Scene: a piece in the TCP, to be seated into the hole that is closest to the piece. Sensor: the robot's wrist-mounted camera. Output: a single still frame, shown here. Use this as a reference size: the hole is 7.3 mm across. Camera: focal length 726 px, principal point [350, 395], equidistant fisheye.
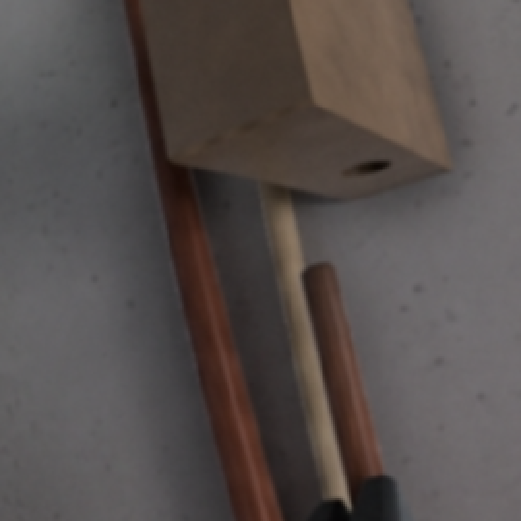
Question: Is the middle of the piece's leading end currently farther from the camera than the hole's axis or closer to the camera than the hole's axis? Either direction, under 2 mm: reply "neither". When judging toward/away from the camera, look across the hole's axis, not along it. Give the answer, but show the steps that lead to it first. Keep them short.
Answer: Leading end at [316, 265], hole at [366, 168]
Gap along the axis ≈ 12.5 mm
Pushed straight in, it lands at [295, 175]
Its miss has a component of 9.5 px closer to the camera
Scale that way ≈ 1.8 px/mm
Offset = 9.5 / 1.8 = 5.3 mm
Answer: Closer
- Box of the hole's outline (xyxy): [340, 160, 392, 177]
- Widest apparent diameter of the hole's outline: 53 px
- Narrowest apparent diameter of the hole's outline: 13 px
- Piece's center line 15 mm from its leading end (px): [341, 378]
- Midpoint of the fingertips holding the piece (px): [370, 517]
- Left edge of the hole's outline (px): [340, 174]
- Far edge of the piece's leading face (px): [317, 268]
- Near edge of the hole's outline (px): [366, 162]
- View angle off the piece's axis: 82°
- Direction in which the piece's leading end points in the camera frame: [-0.22, -0.97, -0.05]
